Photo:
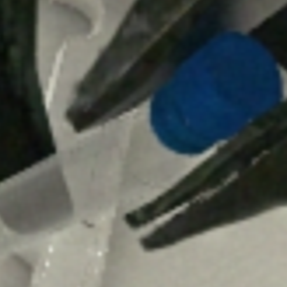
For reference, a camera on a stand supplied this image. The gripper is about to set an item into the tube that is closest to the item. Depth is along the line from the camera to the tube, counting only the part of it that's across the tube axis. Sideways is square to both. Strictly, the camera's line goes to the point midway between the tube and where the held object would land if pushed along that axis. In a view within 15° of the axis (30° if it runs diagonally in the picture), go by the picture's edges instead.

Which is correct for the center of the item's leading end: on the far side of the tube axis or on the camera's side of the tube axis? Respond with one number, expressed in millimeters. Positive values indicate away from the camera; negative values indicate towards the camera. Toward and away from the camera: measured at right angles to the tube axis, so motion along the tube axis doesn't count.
-5.7
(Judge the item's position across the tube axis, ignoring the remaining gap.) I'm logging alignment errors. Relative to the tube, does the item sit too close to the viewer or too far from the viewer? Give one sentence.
It sits too close to the viewer.
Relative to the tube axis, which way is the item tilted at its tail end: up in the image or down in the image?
up
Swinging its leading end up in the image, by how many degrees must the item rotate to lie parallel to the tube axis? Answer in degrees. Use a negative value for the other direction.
7
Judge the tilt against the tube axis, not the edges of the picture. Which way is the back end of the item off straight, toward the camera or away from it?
Away from the camera, by 6°.
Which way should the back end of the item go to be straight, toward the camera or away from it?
Toward the camera, by 6°.
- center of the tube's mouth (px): [153, 147]
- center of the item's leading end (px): [176, 124]
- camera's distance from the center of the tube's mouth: 27.8 cm
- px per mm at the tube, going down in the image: 6.7
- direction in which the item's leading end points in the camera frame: [-0.59, 0.35, 0.73]
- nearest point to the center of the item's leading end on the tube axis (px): [210, 120]
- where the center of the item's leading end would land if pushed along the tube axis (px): [120, 151]
